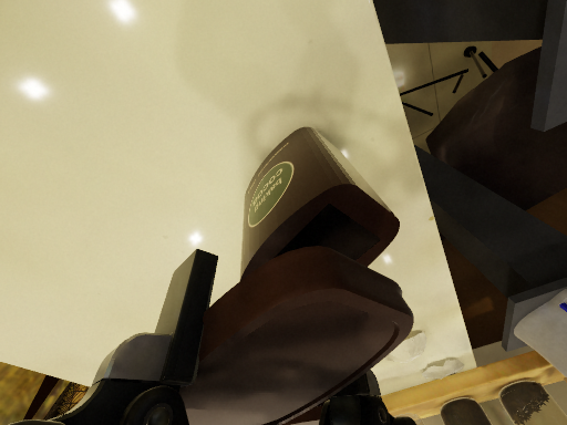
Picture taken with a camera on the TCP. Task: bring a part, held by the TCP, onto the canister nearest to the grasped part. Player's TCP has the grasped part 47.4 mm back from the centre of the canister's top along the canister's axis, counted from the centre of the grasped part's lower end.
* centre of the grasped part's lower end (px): (273, 346)
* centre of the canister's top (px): (315, 259)
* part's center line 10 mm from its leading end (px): (279, 375)
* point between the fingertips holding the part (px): (275, 273)
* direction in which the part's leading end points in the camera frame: [-0.21, -0.56, 0.80]
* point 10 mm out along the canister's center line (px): (320, 272)
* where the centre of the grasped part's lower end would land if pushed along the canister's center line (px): (267, 258)
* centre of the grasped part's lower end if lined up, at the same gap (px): (341, 344)
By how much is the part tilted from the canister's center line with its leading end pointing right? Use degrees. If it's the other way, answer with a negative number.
-6
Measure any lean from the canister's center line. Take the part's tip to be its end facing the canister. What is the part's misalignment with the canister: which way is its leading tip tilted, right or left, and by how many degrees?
Left, 6 degrees
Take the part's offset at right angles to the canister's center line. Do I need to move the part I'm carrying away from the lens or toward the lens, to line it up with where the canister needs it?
I need to move it away from the lens.
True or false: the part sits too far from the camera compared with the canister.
False
